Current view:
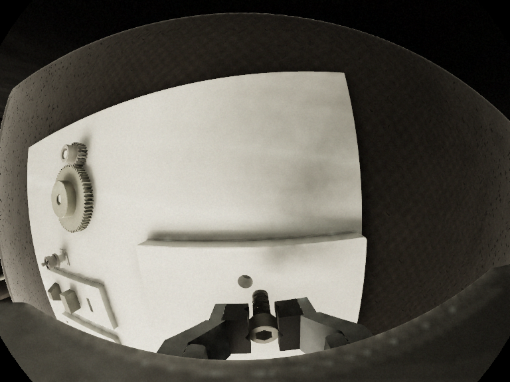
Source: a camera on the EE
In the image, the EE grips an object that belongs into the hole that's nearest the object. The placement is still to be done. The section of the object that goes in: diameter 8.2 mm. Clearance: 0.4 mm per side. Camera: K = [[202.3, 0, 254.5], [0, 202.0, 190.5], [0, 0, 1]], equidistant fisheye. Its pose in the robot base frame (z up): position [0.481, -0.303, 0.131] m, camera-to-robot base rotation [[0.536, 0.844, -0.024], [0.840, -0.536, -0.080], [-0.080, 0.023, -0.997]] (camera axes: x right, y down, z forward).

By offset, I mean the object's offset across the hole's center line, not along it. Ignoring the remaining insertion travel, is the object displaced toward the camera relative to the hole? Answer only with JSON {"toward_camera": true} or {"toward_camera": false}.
{"toward_camera": true}

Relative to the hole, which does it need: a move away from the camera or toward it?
away

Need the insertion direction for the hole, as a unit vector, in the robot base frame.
[0.00, 0.00, -1.00]

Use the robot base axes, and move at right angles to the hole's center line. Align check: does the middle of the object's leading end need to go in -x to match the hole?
Yes

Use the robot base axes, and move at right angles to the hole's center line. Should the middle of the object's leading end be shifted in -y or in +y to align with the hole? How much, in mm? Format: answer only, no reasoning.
-y, 9 mm

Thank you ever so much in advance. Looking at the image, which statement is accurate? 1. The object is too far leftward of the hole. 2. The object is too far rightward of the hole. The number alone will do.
2

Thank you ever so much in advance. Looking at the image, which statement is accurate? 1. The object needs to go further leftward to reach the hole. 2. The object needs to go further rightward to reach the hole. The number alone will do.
1

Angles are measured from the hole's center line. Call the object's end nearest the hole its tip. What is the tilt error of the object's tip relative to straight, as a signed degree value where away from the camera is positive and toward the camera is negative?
-8.1°

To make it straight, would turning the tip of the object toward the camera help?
No

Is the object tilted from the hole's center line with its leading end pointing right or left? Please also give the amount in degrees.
Left, 8.5 deg

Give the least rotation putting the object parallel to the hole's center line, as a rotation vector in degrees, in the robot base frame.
[1, -12, 0]

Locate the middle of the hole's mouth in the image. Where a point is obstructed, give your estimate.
(245, 281)

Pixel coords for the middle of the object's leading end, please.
(259, 294)

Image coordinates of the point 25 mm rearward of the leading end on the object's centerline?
(263, 329)

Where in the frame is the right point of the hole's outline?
(252, 283)

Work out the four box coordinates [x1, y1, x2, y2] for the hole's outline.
[237, 275, 252, 288]

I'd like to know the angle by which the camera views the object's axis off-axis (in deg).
40.2 deg

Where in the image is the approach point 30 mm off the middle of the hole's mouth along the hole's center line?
(237, 309)

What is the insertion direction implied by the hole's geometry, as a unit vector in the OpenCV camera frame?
[0.08, -0.02, 1.00]

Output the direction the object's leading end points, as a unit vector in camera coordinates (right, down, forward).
[-0.04, -0.18, 0.98]

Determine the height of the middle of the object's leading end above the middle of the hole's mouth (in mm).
16 mm

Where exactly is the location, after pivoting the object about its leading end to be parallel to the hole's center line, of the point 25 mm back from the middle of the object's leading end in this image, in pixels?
(256, 323)

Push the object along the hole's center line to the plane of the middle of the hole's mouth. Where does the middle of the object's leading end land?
(261, 281)

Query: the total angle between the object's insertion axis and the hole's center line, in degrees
11.7 deg
